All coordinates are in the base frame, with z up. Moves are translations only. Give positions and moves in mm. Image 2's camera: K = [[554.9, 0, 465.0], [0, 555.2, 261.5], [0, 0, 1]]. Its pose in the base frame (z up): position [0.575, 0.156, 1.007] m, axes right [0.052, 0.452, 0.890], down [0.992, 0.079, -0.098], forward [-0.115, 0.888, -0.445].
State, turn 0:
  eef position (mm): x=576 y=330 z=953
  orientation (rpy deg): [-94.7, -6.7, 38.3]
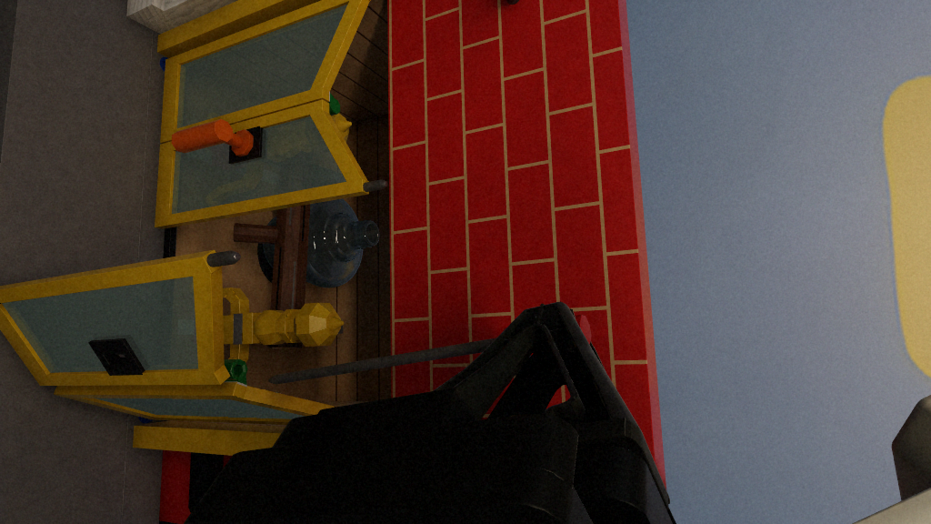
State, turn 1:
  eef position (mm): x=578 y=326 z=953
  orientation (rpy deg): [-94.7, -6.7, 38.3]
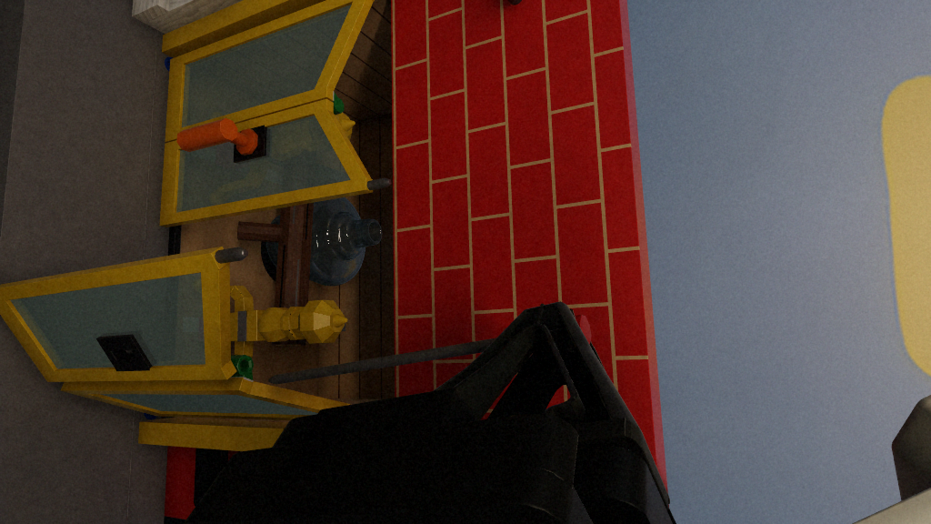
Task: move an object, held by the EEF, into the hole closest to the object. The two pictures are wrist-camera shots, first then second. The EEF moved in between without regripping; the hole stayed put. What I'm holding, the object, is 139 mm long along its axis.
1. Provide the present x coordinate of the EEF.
578

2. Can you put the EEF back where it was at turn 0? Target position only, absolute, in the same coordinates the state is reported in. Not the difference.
x=576 y=330 z=953

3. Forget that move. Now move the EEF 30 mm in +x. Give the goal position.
x=608 y=326 z=953

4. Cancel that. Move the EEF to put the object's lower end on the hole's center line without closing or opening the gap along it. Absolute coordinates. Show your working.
Now at x=578 y=326 z=953
Move by x=-6 y=2 z=0
x: 578 - 6 = 572
y: 326 + 2 = 328
z: 953 + 0 = 953
So: x=572 y=328 z=953
